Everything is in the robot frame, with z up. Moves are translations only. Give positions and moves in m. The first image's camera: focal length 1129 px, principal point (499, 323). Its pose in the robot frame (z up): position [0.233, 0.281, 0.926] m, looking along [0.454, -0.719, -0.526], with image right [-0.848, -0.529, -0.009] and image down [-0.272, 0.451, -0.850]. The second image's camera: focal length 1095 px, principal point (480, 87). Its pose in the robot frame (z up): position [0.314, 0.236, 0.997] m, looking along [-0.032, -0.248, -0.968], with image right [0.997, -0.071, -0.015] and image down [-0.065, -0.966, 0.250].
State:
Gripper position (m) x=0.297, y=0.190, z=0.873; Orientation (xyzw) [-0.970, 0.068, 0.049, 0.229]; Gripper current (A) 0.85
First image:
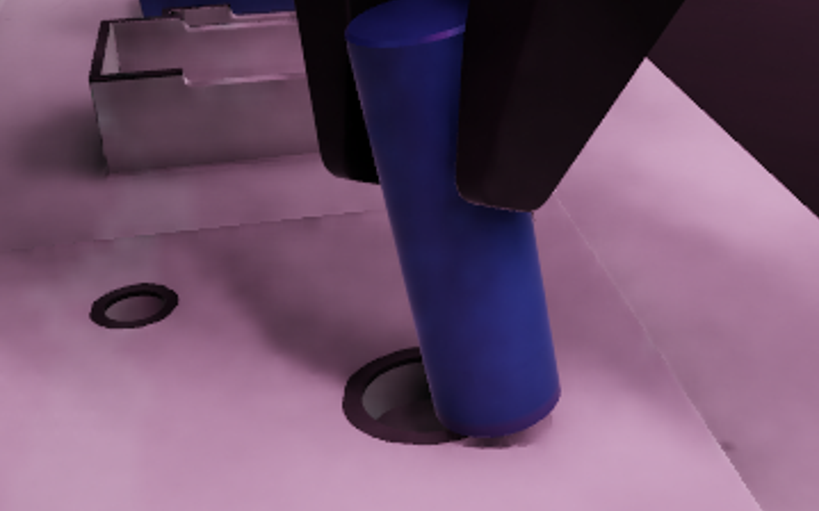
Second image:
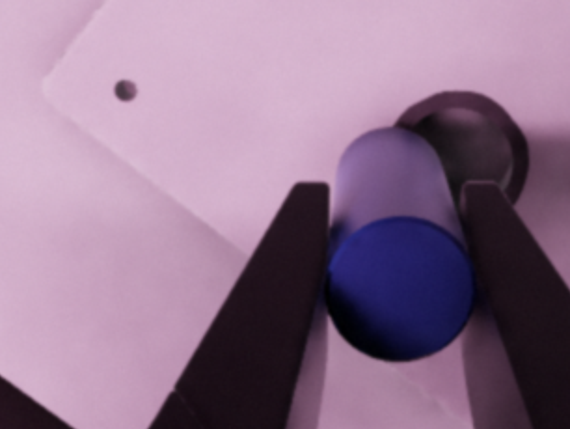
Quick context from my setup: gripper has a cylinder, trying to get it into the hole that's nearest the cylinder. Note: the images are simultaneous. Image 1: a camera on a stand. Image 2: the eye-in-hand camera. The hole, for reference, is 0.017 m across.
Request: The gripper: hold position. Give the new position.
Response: x=0.297, y=0.190, z=0.873

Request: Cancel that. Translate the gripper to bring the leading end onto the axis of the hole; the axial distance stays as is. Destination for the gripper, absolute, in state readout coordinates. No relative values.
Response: x=0.307, y=0.191, z=0.873
